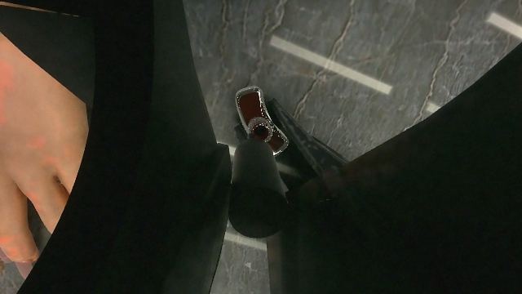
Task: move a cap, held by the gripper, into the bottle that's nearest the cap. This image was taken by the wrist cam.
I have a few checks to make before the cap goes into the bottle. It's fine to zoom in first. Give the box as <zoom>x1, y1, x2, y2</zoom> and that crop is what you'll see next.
<zoom>200, 90, 300, 190</zoom>
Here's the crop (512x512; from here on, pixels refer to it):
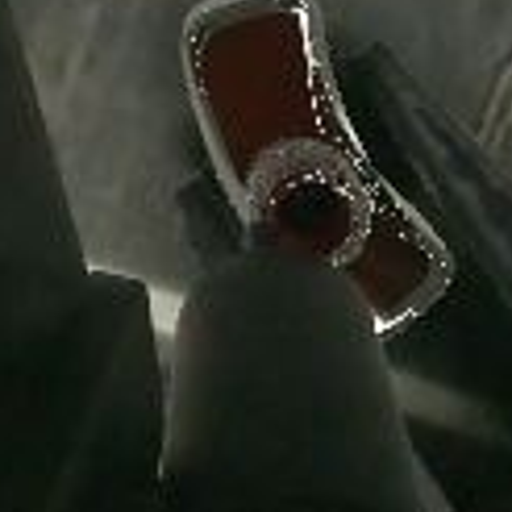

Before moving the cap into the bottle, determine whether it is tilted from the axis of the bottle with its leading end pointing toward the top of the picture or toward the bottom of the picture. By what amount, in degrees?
Up, 3 deg

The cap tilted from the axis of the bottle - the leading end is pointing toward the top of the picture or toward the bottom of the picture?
Up

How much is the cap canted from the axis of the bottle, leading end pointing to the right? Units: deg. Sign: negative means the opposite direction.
0

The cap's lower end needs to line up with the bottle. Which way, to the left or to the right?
Right

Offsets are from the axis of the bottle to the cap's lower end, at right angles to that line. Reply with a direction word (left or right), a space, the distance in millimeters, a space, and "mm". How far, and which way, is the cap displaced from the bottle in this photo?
left 4.6 mm
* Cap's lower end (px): (264, 233)
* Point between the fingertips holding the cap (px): (282, 492)
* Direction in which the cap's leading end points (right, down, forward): [-0.06, -0.36, 0.93]
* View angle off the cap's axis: 19 deg
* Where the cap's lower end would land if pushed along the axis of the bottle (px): (263, 226)
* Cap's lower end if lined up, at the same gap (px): (313, 228)
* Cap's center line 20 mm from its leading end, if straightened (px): (270, 299)
